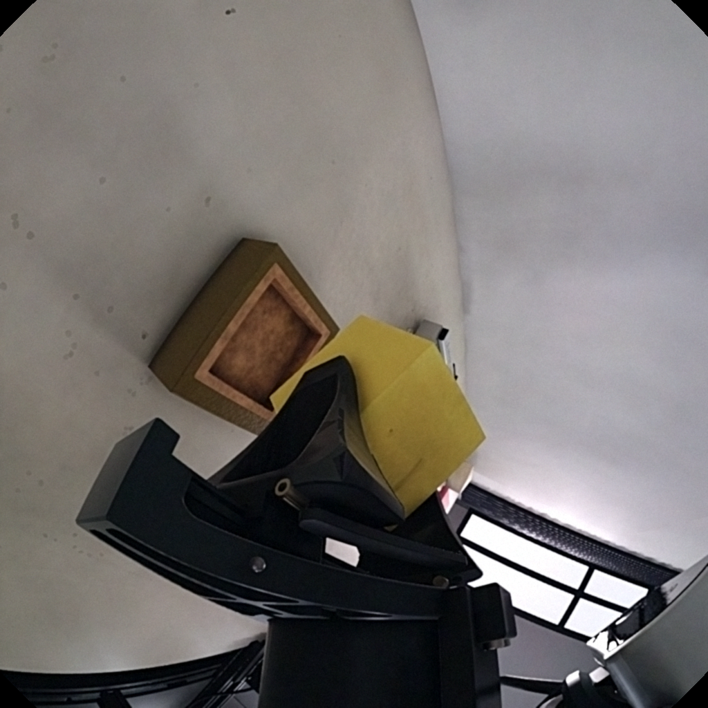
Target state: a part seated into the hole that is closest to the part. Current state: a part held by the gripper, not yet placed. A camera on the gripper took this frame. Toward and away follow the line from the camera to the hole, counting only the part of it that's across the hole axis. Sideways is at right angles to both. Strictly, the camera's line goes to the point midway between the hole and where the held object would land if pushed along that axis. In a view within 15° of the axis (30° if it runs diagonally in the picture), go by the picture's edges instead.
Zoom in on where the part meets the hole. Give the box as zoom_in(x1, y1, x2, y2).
zoom_in(160, 190, 530, 560)
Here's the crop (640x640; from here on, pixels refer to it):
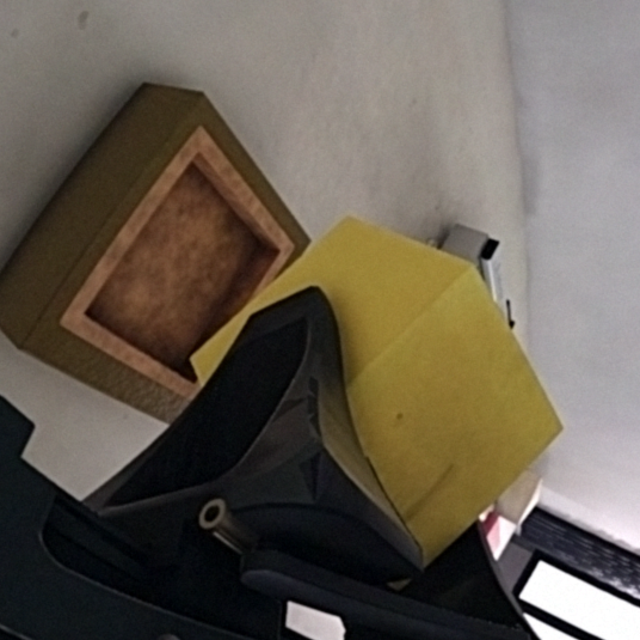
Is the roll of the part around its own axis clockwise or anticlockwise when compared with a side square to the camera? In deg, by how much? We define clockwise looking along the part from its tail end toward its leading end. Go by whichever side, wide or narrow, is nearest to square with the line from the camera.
Clockwise, 4.0 degrees
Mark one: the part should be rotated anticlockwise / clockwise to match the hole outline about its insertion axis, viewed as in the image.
anticlockwise
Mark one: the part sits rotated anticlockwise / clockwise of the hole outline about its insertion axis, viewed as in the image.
clockwise
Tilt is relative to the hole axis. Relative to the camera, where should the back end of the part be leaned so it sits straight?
Away from the camera
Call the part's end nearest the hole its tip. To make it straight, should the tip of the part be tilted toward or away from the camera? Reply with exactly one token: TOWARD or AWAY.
TOWARD
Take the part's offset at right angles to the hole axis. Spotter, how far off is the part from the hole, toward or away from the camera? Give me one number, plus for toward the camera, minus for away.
-13.0 mm
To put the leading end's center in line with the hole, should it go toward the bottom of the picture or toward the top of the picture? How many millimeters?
Up, 1.7 mm
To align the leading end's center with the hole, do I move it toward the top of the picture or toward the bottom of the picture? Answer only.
Up
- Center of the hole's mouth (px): (194, 278)
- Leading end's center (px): (328, 354)
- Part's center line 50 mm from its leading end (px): (414, 436)
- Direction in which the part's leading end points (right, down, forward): [-0.40, -0.27, 0.88]
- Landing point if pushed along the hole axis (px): (215, 294)
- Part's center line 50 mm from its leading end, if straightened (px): (477, 428)
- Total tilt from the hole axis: 30.7 degrees
